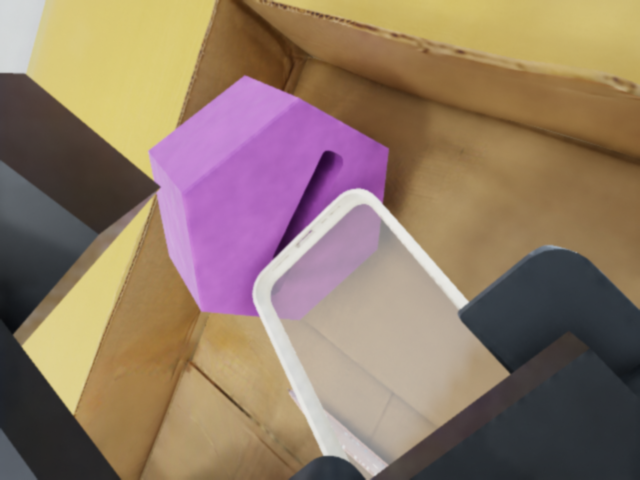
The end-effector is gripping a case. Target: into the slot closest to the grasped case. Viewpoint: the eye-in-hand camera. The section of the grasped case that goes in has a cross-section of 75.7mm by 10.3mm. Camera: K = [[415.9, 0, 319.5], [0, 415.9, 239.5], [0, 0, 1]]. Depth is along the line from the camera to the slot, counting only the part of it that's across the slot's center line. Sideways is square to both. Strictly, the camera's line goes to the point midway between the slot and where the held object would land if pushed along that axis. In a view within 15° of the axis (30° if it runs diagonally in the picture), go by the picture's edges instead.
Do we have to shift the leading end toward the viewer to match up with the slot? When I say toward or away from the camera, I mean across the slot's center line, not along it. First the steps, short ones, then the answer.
Leading end at [302, 236], slot at [299, 227]
Gap along the axis ≈ 9.3 mm
Pushed straight in, it lands at [293, 227]
Its miss has a component of 4.4 px toward the viewer
Scale that way ≈ 1.54 px/mm
Offset = 4.4 / 1.54 = 2.9 mm
So: no

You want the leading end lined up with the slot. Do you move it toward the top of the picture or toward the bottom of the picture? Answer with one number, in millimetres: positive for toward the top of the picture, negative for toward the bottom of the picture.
2.4

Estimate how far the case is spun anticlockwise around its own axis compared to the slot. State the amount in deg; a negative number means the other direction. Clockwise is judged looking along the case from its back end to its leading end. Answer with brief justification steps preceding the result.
Across its leading end, its midline runs from [260, 278] to [348, 191]
Matched to the slot, that would run from [269, 280] to [340, 186]
So it's rolled about 13° clockwise
So: -13
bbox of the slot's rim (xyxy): [258, 150, 342, 294]
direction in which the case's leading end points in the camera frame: [-0.45, -0.66, 0.60]
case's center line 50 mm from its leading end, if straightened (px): [368, 294]
